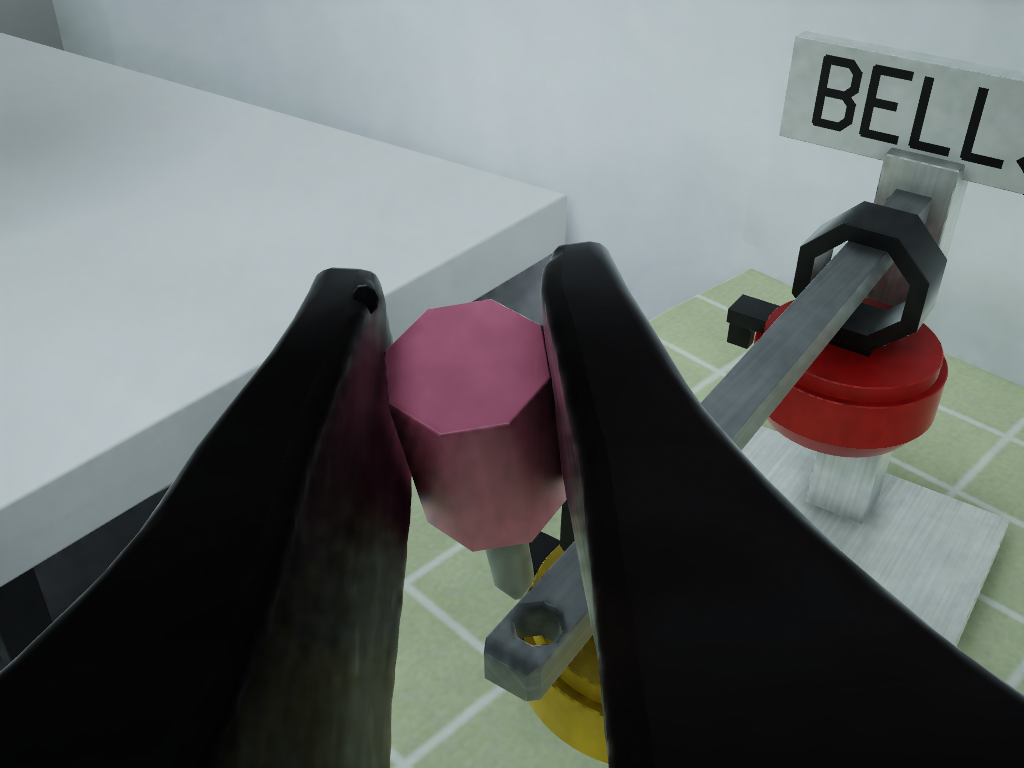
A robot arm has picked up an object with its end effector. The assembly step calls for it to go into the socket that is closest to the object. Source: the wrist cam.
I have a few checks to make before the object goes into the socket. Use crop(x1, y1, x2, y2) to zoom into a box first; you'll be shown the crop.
crop(370, 348, 790, 768)
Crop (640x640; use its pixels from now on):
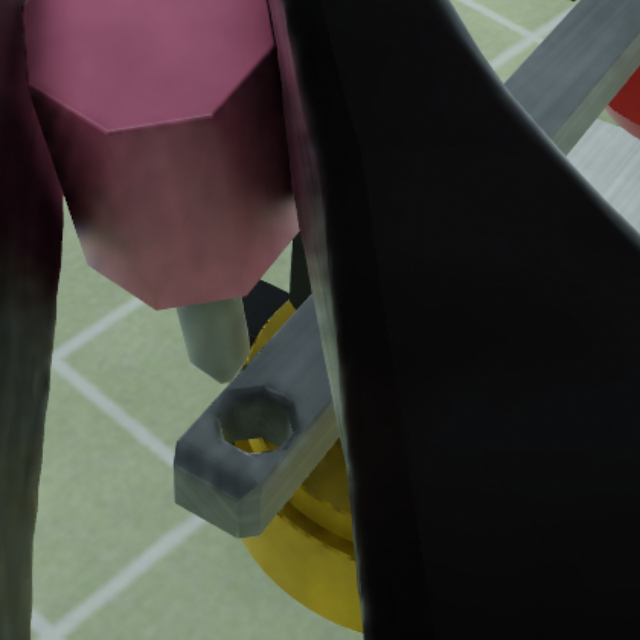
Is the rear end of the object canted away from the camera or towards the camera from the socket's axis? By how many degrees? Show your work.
If it were straight, the object would be seen about 43° from end-on
It's seen about 26° from end-on
Its rear end leans 43 - 26 = 17° towards the camera, so its lower end points away from the camera
Answer: 17° towards
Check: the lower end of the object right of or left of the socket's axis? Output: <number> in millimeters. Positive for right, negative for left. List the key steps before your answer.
Lower end at [225, 372], socket at [255, 419]
Gap along the axis ≈ 10.4 mm
Pushed straight in, it lands at [223, 455]
Its miss has a component of 31.3 px left
Scale that way ≈ 11.28 px/mm
Offset = 31.3 / 11.28 = 2.8 mm
Answer: -2.8
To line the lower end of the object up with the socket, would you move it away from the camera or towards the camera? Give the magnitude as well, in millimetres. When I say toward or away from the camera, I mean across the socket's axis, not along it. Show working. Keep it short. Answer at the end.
Lower end at [225, 372], socket at [255, 419]
Gap along the axis ≈ 10.4 mm
Pushed straight in, it lands at [223, 455]
Its miss has a component of 37.1 px towards the camera
Scale that way ≈ 8.72 px/mm
Offset = 37.1 / 8.72 = 4.3 mm
Answer: 4.3 mm away
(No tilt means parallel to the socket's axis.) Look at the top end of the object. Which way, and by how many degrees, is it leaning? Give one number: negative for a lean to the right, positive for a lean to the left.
+6°
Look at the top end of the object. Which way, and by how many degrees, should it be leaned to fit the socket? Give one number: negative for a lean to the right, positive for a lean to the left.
-6°
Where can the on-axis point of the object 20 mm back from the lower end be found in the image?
[198, 254]
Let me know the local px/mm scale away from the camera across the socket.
8.5
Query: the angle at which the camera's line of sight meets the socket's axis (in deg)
42
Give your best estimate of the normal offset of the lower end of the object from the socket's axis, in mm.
5.1
